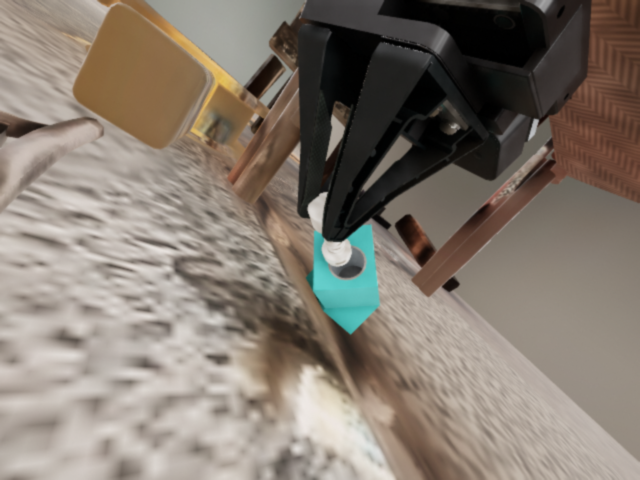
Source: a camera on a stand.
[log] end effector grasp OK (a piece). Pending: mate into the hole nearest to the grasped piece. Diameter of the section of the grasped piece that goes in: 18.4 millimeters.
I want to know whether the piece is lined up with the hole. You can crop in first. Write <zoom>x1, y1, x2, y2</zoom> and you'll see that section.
<zoom>280, 210, 380, 310</zoom>
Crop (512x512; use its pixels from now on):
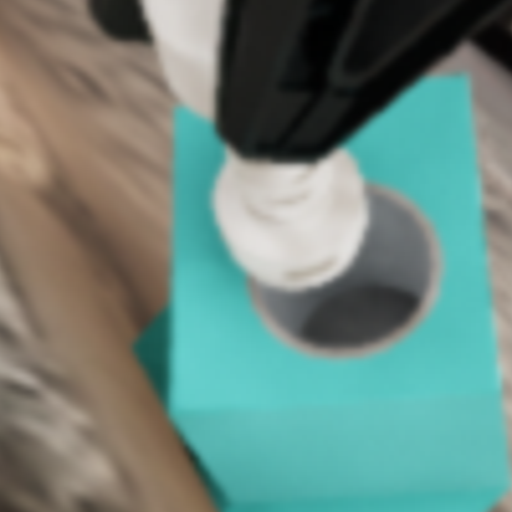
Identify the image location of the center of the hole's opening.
[343, 266]
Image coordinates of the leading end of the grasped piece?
[297, 231]
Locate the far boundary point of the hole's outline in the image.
[317, 193]
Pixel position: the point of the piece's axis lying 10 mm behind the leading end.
[287, 193]
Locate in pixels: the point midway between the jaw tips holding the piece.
[212, 70]
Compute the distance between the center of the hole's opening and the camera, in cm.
18.1 cm
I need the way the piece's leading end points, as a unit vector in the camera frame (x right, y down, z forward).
[0.17, 0.52, 0.84]
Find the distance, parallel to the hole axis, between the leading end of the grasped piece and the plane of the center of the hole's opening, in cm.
0.4 cm
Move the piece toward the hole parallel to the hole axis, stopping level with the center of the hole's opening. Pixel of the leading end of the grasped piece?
[302, 246]
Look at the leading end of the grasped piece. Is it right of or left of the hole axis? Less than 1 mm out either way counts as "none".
Left
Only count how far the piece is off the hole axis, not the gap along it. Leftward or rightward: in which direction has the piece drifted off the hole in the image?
Leftward
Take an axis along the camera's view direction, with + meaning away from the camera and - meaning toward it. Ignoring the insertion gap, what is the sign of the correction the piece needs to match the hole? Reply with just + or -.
-
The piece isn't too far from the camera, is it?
Yes, it is.
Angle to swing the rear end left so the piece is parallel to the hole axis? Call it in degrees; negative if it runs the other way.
3
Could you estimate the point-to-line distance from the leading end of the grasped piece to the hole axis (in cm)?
0.6
